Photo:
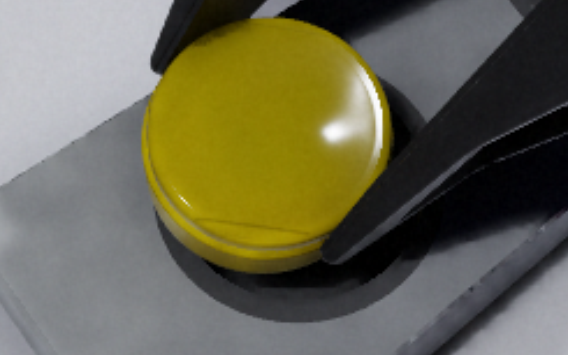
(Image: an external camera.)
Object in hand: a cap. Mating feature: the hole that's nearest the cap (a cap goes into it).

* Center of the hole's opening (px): (302, 179)
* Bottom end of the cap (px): (265, 156)
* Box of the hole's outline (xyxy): [175, 73, 424, 300]
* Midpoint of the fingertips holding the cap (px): (246, 168)
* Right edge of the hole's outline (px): (425, 184)
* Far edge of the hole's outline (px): (308, 72)
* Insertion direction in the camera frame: [-0.15, 0.60, 0.79]
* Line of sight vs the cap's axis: 20°
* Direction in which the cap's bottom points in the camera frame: [-0.22, 0.49, 0.85]
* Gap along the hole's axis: 0.0040 m
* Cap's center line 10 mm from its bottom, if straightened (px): (266, 128)
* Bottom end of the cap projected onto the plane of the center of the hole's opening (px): (265, 167)
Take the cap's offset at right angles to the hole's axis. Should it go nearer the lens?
Yes
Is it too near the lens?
No
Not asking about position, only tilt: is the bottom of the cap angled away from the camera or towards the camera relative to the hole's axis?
Away
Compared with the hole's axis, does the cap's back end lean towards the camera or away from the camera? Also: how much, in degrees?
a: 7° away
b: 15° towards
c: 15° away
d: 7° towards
d
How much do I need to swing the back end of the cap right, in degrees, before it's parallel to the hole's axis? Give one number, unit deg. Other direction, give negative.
-4
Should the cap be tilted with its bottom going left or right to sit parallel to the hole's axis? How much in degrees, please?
4° right
